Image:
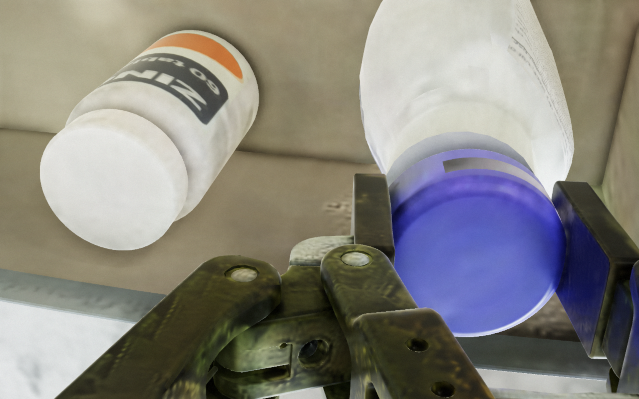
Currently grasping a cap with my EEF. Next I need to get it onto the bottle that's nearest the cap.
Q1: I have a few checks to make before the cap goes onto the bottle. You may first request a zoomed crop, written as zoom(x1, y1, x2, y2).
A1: zoom(290, 0, 630, 340)
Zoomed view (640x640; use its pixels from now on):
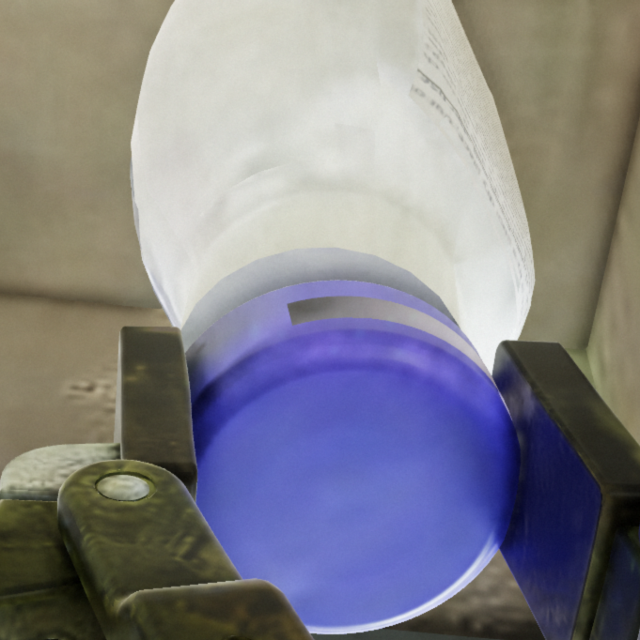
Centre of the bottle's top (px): [319, 380]
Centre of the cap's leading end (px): [323, 426]
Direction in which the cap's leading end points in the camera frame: [0.04, -0.45, 0.89]
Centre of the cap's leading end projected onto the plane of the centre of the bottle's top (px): [324, 402]

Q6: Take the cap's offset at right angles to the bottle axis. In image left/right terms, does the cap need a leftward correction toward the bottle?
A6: Yes

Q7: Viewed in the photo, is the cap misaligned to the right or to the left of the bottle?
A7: Right

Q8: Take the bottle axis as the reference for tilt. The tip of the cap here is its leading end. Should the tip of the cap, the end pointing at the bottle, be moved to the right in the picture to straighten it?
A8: Yes

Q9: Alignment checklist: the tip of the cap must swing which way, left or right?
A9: right

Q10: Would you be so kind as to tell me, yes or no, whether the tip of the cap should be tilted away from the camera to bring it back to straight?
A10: No

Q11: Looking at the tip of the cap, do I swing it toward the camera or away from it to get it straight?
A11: Toward

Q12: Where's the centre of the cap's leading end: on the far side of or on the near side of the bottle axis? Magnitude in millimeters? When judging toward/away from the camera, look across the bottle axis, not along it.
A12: 3.0 mm to the far side

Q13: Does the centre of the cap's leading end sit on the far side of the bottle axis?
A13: Yes
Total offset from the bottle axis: 3.1 mm
